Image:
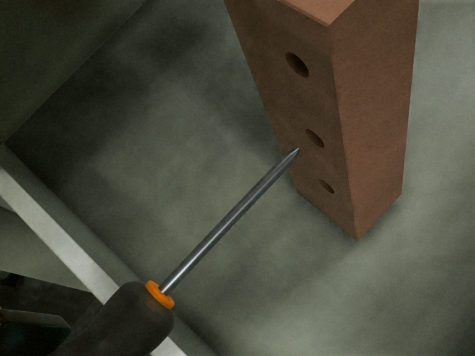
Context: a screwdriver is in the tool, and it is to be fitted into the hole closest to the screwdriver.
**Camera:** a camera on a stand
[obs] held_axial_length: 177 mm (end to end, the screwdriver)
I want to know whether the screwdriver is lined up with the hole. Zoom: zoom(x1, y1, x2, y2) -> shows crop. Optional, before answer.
zoom(200, 90, 340, 230)
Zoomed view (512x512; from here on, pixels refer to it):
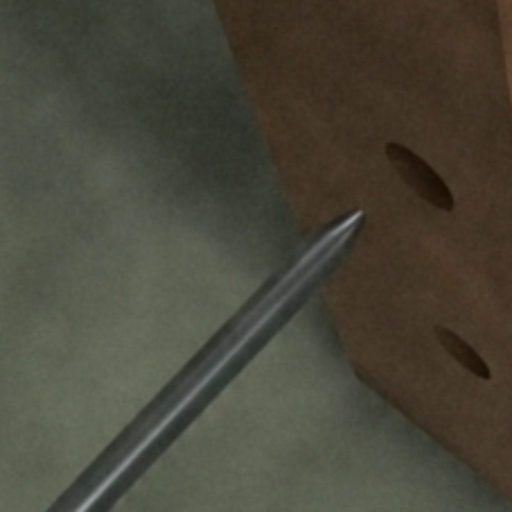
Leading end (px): (360,212)
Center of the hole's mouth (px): (419,176)
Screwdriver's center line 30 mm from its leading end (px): (153,433)
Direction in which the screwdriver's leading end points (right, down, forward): [0.69, -0.72, 0.13]
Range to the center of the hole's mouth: 17.7 cm
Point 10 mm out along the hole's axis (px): (351,246)
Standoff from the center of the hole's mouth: 7.6 mm
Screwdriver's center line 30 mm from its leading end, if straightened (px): (149,429)
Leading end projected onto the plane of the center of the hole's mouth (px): (412,159)
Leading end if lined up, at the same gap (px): (368,229)

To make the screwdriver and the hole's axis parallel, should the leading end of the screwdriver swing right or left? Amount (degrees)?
Right, 1.0°

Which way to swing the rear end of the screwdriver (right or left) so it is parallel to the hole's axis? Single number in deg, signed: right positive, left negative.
-1.0

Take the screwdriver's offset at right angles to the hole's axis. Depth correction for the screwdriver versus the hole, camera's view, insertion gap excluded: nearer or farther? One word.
farther

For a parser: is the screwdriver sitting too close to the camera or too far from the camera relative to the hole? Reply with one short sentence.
It is too close to the camera.
